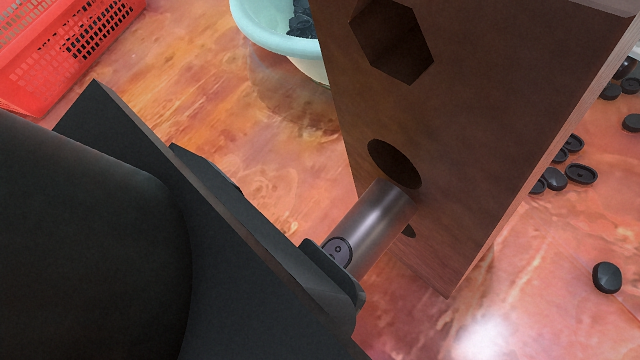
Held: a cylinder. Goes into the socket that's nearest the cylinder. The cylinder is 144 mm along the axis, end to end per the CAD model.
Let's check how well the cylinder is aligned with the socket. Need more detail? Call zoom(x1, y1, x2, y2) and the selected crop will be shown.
zoom(330, 100, 530, 300)
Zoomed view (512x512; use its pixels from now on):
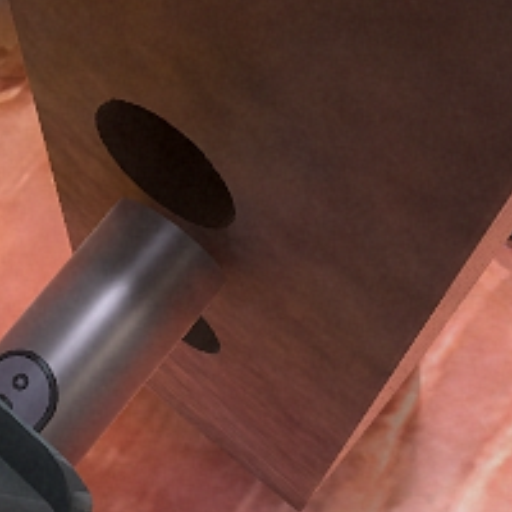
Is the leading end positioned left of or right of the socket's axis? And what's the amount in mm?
Right, 9.5 mm
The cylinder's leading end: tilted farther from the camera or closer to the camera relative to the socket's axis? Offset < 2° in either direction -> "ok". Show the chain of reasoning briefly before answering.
If it were straight, the cylinder would be seen about 71° from end-on
It's seen about 77° from end-on
Its rear end leans 77 - 71 = 6° farther from the camera, so its leading end points closer to the camera
Final answer: Closer
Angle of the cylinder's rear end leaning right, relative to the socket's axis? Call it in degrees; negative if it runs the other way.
+2
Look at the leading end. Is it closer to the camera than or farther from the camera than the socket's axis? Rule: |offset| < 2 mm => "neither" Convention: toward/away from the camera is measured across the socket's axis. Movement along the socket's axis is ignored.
Farther
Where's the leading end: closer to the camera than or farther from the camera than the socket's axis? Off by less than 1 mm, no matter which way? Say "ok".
Farther
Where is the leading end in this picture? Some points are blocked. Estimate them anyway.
x=171, y=242
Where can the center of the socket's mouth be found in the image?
x=162, y=165
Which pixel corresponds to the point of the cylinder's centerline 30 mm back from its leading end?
x=57, y=378
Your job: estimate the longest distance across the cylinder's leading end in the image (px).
136 px
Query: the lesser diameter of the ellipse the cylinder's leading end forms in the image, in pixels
30 px
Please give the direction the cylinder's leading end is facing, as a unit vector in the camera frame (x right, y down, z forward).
[0.65, -0.75, 0.12]
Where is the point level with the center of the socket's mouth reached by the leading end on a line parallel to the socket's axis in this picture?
x=187, y=225
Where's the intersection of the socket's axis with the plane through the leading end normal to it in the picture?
x=145, y=183
